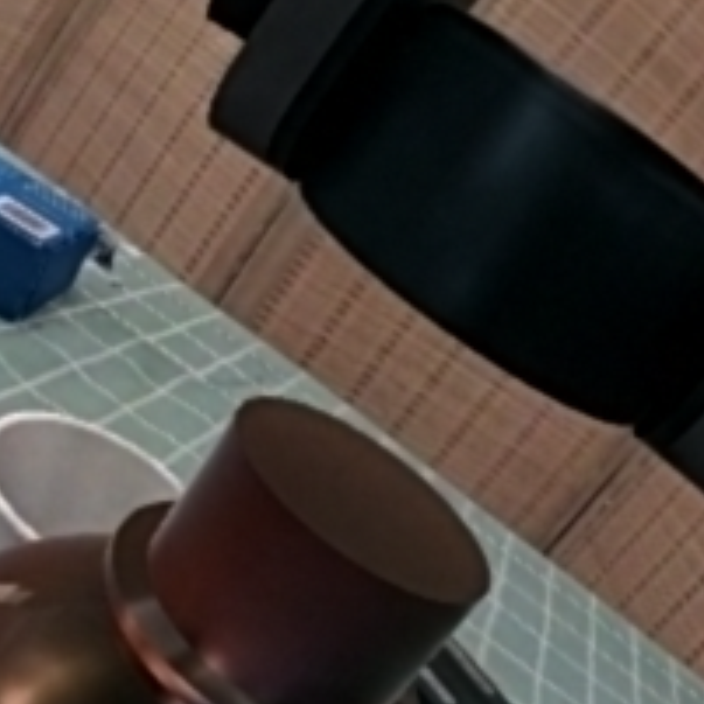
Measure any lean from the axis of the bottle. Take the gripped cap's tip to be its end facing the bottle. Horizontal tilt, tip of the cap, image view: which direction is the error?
Right
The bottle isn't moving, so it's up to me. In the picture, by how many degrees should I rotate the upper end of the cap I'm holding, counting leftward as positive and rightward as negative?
-2°
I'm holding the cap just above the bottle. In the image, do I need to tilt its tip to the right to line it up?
No
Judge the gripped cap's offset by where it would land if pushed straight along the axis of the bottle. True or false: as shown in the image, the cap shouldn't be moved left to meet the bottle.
True
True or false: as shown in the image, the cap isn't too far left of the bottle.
False
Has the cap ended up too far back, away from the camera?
No
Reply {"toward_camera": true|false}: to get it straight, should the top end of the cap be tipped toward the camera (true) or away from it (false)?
{"toward_camera": false}
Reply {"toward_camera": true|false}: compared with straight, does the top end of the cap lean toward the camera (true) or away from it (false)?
{"toward_camera": true}
